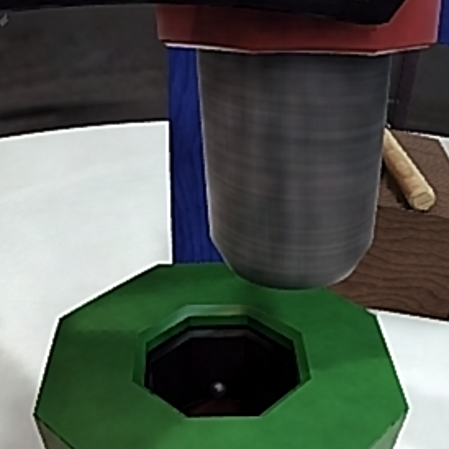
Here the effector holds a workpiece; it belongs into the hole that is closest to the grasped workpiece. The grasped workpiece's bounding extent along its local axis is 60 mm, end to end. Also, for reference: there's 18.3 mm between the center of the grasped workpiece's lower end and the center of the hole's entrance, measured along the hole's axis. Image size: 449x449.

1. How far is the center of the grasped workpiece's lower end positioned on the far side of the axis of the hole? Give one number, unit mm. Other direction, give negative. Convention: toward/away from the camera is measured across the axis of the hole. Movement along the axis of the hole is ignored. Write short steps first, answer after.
Lower end at x=291, y=255, hole at x=221, y=354
Gap along the axis ≈ 18.3 mm
Pushed straight in, it lands at x=280, y=341
Its miss has a component of 17.8 px away from the camera
Scale that way ≈ 3.64 px/mm
Offset = 17.8 / 3.64 = 4.9 mm
=> +4.9
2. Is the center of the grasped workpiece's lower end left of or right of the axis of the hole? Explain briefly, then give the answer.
Lower end at x=291, y=255, hole at x=221, y=354
Gap along the axis ≈ 18.3 mm
Pushed straight in, it lands at x=280, y=341
Its miss has a component of 58.1 px right
Scale that way ≈ 5.65 px/mm
Offset = 58.1 / 5.65 = 10.3 mm
=> Right
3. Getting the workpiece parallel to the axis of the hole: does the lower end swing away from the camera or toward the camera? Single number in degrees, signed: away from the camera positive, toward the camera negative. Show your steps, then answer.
Lower end at x=291, y=255
30 mm back along its center line: x=293, y=73
If it were straight, that would be at x=312, y=74
The difference has a component of 0.0 px away from the camera
At about 1.56 px/mm, that's 0.0 / 1.56 = 0.0 mm
Its top leans asin(0.0 / 30) = 0° that way
=> 0
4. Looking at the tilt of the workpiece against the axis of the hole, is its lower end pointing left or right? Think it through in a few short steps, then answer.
Lower end at x=291, y=255
30 mm back along its center line: x=293, y=73
If it were straight, that would be at x=312, y=74
The difference has a component of 19.2 px left
At about 7.64 px/mm, that's 19.2 / 7.64 = 2.5 mm
Its top leans asin(2.5 / 30) = 5° that way, so its lower end points right
=> Right
